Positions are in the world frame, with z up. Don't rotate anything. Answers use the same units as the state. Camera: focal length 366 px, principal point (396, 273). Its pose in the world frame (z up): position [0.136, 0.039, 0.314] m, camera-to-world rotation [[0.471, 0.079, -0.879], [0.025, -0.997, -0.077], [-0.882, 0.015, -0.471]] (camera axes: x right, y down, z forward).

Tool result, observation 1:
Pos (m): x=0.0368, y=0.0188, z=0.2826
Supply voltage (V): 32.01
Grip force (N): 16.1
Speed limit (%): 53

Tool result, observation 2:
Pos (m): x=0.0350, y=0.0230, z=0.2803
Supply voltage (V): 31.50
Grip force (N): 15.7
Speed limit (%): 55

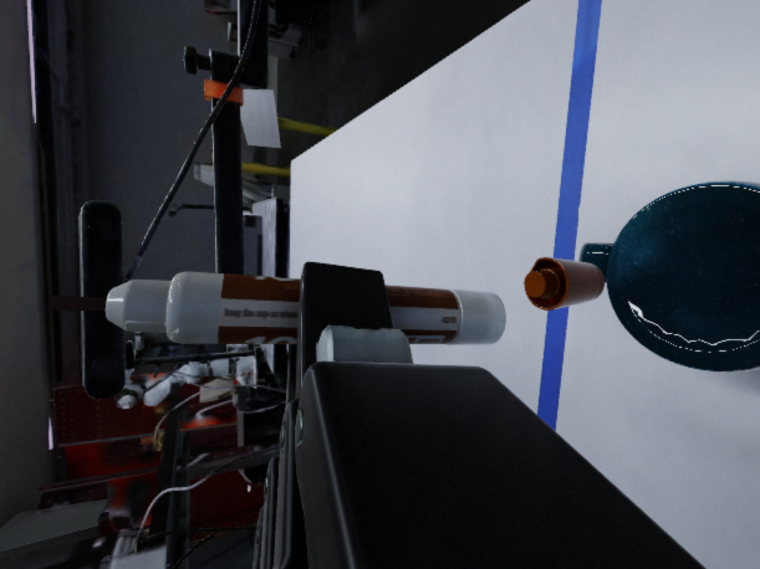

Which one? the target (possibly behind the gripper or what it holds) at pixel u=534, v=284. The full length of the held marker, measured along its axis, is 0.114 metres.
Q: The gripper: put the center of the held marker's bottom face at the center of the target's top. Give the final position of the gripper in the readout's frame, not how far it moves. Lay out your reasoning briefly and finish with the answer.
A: Now at x=0.0350, y=0.0230, z=0.2803
Move by x=0.0046, y=0.0115, z=-0.0157
x: 0.0350 + 0.0046 = 0.0396
y: 0.0230 + 0.0115 = 0.0345
z: 0.2803 - 0.0157 = 0.2646
So: x=0.0396, y=0.0345, z=0.2646
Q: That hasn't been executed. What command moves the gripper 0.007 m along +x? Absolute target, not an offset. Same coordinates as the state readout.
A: x=0.0420, y=0.0230, z=0.2803
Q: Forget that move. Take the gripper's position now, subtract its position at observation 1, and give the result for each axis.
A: x=-0.0018, y=0.0042, z=-0.0023
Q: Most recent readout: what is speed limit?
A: 55%
